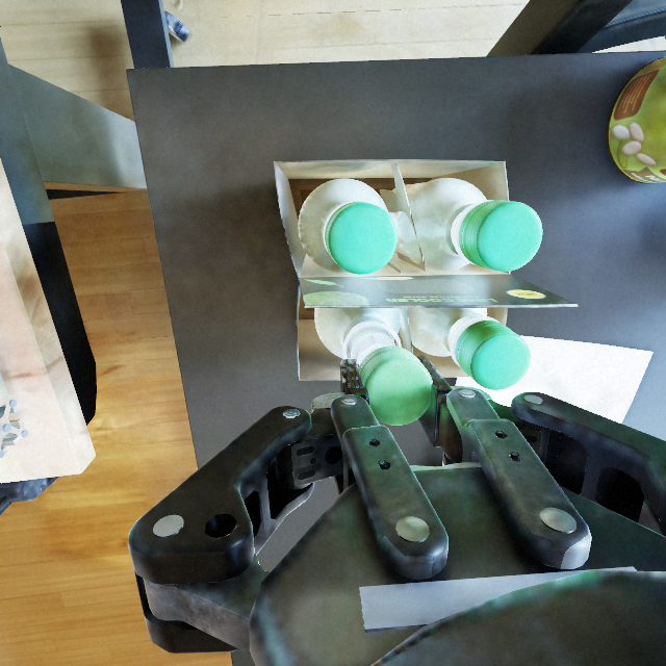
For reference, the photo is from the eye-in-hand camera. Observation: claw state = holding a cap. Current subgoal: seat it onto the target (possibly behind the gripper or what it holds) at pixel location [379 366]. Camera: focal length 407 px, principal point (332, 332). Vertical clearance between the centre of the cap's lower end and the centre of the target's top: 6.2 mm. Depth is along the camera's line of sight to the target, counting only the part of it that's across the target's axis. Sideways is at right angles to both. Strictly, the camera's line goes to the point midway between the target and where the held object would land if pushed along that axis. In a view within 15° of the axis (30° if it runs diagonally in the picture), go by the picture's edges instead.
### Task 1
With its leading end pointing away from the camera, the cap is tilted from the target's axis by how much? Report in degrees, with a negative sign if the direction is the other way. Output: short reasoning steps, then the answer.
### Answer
If it were straight, the cap would be seen about 27° from end-on
It's seen about 21° from end-on
Its rear end leans 27 - 21 = 6° towards the camera, so its leading end points away from the camera
Answer: 6
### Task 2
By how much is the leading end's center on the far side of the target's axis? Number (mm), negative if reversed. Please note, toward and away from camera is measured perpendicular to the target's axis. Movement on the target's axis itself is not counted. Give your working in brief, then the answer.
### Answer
Leading end at (389, 378), target at (379, 366)
Gap along the axis ≈ 6.2 mm
Pushed straight on, it lands at (386, 371)
Its miss has a component of 7.2 px away from the camera
Scale that way ≈ 2.26 px/mm
Offset = 7.2 / 2.26 = 3.2 mm
Answer: 3.2
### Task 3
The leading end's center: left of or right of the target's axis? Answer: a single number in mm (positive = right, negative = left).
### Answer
1.6
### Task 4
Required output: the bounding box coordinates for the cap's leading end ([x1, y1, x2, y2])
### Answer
[356, 345, 422, 409]
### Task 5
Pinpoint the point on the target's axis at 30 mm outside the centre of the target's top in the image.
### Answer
(395, 401)
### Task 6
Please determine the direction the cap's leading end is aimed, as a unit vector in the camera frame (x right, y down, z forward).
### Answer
[-0.06, -0.19, 0.98]
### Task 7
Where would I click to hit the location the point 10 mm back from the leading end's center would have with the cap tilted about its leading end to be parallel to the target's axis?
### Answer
(394, 389)
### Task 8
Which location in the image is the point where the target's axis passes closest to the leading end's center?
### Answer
(382, 373)
